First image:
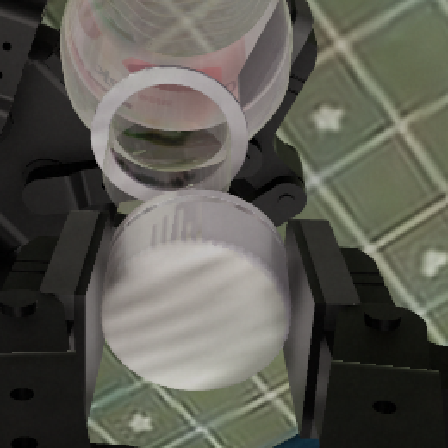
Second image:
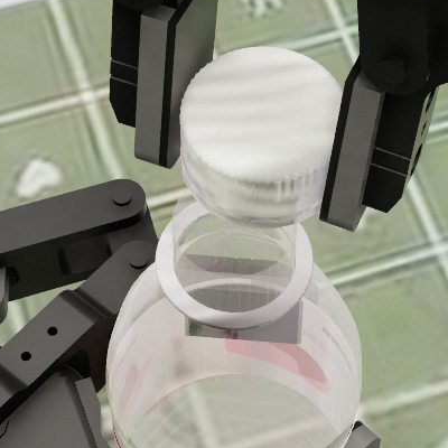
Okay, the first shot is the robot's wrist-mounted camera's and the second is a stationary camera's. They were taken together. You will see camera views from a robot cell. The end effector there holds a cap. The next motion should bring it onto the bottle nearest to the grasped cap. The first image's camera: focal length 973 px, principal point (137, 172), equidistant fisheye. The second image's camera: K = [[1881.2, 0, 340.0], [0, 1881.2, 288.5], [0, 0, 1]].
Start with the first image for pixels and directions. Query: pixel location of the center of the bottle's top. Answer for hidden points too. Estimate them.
(169, 139)

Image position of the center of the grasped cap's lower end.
(197, 266)

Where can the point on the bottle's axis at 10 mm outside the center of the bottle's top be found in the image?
(167, 163)

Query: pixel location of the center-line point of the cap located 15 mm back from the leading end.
(195, 319)

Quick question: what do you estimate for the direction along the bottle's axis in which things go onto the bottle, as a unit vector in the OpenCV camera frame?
[0.06, -0.51, 0.86]

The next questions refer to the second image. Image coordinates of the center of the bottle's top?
(234, 258)

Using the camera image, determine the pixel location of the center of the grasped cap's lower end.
(263, 160)

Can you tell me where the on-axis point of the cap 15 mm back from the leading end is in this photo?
(264, 113)

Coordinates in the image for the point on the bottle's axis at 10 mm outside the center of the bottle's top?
(234, 233)

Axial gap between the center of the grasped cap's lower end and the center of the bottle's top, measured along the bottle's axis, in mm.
43 mm

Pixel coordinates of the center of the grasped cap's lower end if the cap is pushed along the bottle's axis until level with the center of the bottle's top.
(259, 274)

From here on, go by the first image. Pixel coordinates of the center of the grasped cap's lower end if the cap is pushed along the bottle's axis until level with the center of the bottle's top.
(199, 147)

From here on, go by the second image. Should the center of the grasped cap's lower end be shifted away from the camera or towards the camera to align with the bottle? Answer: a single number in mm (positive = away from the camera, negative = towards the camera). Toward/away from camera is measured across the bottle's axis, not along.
+4

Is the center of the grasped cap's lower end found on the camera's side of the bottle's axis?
yes

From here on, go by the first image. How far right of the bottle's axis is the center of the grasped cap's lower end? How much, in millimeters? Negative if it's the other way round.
+6

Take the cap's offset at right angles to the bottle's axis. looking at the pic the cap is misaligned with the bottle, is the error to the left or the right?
to the right
